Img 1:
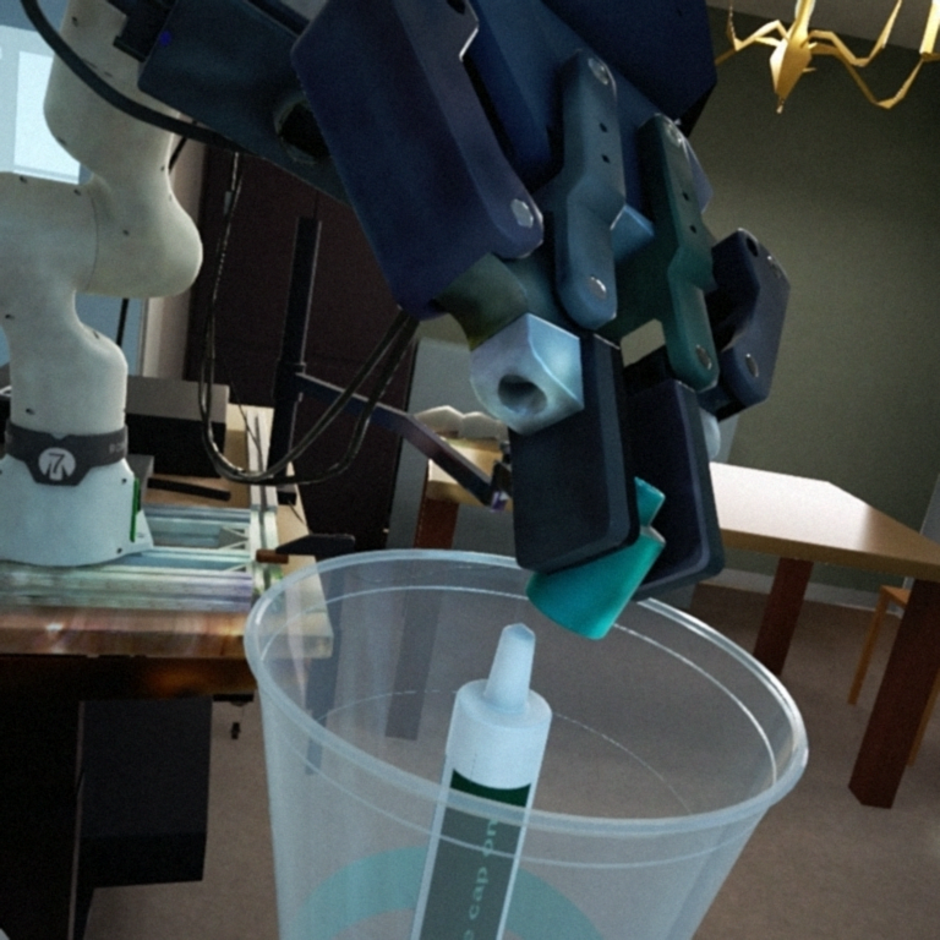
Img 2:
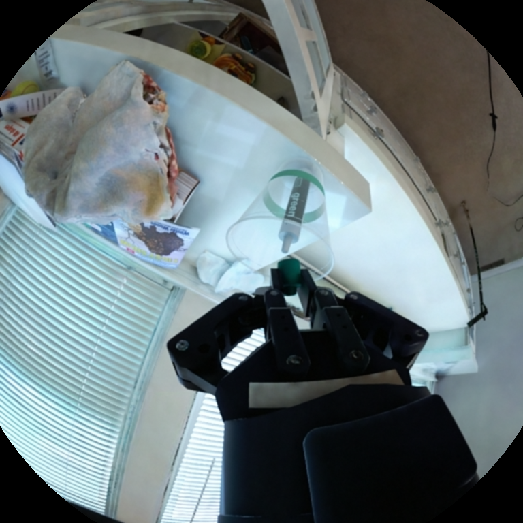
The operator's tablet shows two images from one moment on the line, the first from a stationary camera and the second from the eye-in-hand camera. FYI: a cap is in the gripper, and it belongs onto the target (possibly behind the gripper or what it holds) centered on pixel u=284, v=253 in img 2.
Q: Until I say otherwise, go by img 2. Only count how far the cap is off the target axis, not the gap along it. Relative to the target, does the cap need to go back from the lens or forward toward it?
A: Forward toward the lens, 4.5 mm.
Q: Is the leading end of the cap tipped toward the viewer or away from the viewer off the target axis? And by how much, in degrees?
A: 9° toward
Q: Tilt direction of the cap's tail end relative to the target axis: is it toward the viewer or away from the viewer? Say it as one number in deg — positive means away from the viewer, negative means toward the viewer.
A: +9
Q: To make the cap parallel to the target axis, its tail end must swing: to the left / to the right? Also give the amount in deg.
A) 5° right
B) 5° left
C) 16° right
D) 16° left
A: D
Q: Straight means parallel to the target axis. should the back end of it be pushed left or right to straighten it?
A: left
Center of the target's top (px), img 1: (520, 626)
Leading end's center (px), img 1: (562, 612)
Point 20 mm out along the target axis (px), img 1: (542, 521)
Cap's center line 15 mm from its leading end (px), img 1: (605, 542)
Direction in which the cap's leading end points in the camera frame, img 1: [-0.48, 0.86, 0.17]
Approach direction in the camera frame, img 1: [-0.18, 0.96, 0.22]
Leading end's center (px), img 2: (288, 261)
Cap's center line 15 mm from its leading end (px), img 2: (289, 279)
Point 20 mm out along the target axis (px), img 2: (278, 274)
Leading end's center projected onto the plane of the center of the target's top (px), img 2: (289, 257)
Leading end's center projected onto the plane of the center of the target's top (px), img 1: (557, 634)
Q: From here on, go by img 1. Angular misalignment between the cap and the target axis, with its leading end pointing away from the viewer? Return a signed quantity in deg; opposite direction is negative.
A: -5
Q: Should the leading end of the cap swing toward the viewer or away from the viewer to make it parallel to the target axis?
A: Away
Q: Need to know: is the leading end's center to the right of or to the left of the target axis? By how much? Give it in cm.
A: 0.69 cm right
